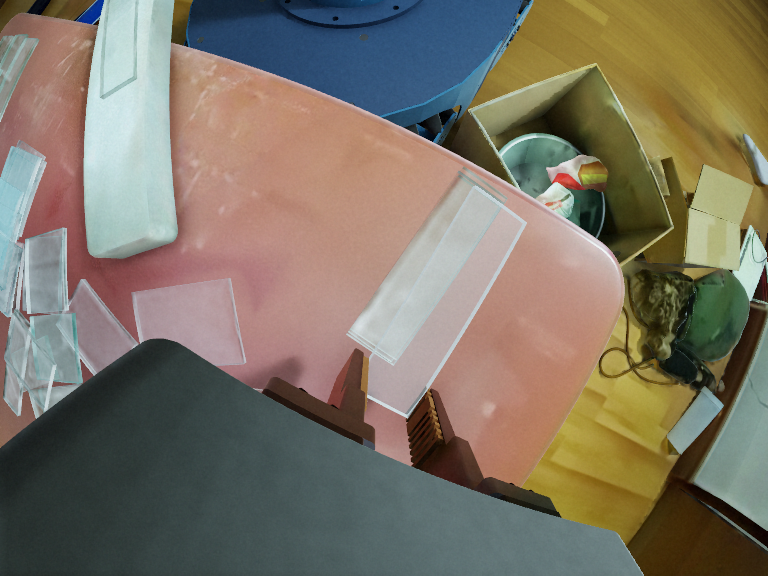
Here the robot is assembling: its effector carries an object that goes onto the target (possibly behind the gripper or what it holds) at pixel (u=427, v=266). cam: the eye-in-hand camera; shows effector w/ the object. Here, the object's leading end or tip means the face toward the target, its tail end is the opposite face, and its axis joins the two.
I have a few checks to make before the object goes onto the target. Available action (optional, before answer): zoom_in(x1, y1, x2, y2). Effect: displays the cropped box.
zoom_in(170, 126, 620, 576)
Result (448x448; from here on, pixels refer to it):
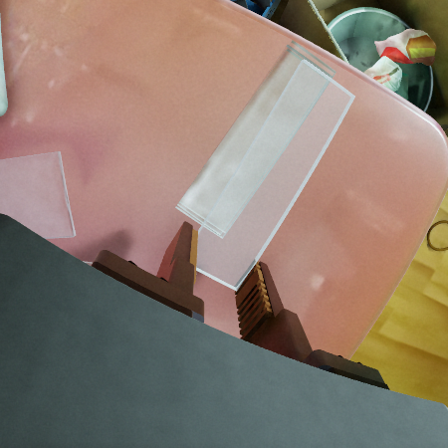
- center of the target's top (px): (256, 140)
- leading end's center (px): (269, 176)
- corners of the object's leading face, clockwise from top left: (301, 60), (351, 97), (235, 287), (180, 258)
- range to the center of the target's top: 16.1 cm
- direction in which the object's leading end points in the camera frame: [-0.11, -0.09, 0.99]

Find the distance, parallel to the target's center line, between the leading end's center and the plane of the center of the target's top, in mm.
Hard to tell when looking along the axis: probably 12 to 29 mm. A side view would settle it.
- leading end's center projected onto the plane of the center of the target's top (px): (264, 173)

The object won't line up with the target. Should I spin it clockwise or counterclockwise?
Spin it 3° clockwise.

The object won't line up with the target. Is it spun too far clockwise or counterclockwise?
It's spun 3° too far counterclockwise.

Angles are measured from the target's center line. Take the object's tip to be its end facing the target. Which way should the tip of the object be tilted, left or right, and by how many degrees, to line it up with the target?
Right, 6 degrees

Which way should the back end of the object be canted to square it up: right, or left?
It should be canted left.

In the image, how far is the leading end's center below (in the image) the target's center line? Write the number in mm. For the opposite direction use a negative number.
15

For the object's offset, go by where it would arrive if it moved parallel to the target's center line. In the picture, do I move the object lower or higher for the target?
Move it higher in the picture.

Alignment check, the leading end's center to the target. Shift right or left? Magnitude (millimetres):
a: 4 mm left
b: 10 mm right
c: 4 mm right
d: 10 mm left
a
